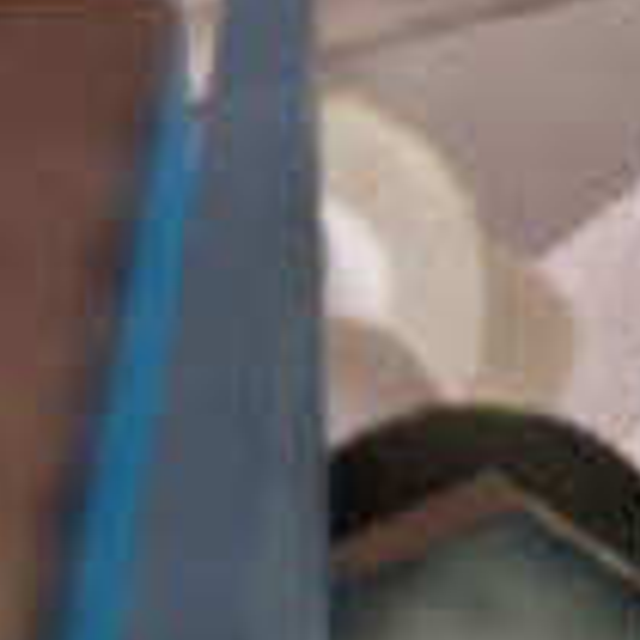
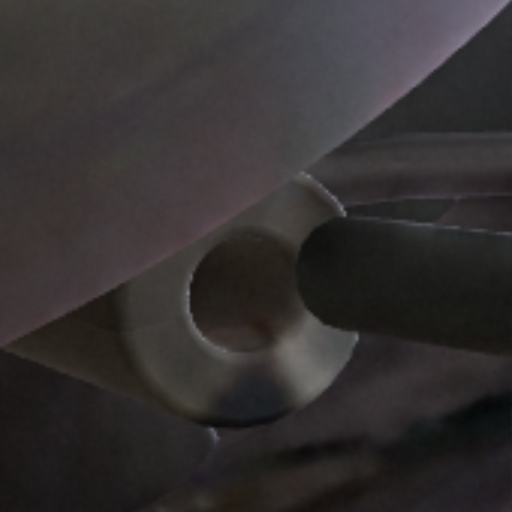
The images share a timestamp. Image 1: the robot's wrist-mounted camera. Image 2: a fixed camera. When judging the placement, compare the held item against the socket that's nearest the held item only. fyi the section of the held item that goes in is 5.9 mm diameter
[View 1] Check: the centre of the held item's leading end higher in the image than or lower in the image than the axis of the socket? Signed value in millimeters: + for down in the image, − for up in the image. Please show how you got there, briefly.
Leading end at [338, 403], socket at [286, 293]
Gap along the axis ≈ 11.1 mm
Pushed straight in, it lands at [318, 372]
Its miss has a component of 79.5 px down in the image
Scale that way ≈ 27.9 px/mm
Offset = 79.5 / 27.9 = 2.8 mm
Answer: 2.8
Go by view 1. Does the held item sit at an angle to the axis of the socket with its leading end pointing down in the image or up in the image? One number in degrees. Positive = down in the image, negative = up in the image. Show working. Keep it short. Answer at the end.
Leading end at [338, 403]
30 mm back along its center line: [447, 602]
If it were straight, that would be at [415, 516]
The difference has a component of 87.2 px down in the image
At about 38.14 px/mm, that's 87.2 / 38.14 = 2.3 mm
Its back end leans asin(2.3 / 30) = 4° that way, so its leading end points up in the image
Answer: -4
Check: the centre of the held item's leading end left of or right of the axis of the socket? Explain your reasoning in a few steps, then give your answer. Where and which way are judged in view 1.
Leading end at [338, 403], socket at [286, 293]
Gap along the axis ≈ 11.1 mm
Pushed straight in, it lands at [318, 372]
Its miss has a component of 31.7 px right
Scale that way ≈ 27.9 px/mm
Offset = 31.7 / 27.9 = 1.1 mm
Answer: right
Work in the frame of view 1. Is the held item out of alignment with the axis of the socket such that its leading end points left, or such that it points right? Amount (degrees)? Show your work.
Leading end at [338, 403]
30 mm back along its center line: [447, 602]
If it were straight, that would be at [415, 516]
The difference has a component of 33.5 px right
At about 38.37 px/mm, that's 33.5 / 38.37 = 0.9 mm
Its back end leans asin(0.9 / 30) = 2° that way, so its leading end points left
Answer: left, 2°
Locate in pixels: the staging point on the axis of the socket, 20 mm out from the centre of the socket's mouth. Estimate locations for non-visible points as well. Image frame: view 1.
[321, 339]
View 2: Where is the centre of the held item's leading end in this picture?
[341, 271]
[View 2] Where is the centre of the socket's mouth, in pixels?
[248, 296]
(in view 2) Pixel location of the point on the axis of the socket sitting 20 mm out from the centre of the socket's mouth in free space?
[436, 356]
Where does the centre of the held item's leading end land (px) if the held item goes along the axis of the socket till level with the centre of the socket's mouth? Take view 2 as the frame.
[239, 241]
